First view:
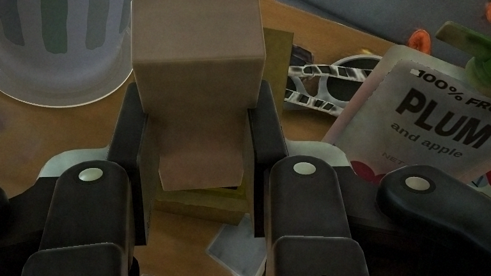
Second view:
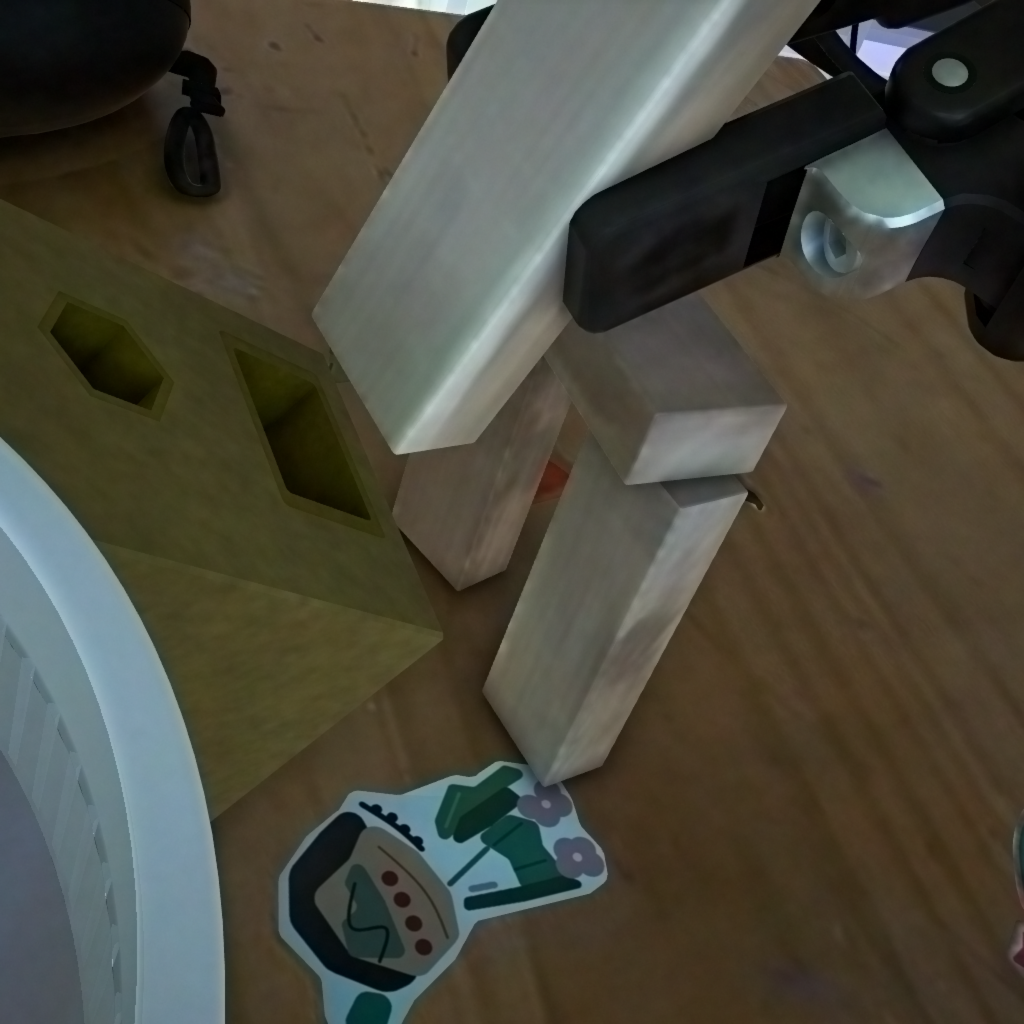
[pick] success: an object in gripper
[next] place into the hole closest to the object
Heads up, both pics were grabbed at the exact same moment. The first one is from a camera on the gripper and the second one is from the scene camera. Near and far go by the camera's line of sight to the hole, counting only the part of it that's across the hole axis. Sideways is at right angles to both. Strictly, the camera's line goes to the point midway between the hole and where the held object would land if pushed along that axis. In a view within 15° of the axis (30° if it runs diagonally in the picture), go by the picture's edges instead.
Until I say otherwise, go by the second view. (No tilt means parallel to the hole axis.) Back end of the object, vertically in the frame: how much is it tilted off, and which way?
11°, up
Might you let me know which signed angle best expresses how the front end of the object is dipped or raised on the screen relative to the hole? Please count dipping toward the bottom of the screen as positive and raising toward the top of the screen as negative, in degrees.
+11°
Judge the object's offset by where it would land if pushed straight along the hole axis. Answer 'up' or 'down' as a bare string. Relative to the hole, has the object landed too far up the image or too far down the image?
down
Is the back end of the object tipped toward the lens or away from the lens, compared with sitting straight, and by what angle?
Toward the lens, 18°
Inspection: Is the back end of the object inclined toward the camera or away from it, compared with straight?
The back end is inclined 18° toward the camera.
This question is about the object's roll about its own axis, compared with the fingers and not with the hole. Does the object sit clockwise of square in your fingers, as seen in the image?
No
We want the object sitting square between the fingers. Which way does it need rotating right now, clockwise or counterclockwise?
It needs rotating clockwise, by 2°.
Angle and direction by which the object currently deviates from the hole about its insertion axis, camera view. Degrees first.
12° counterclockwise
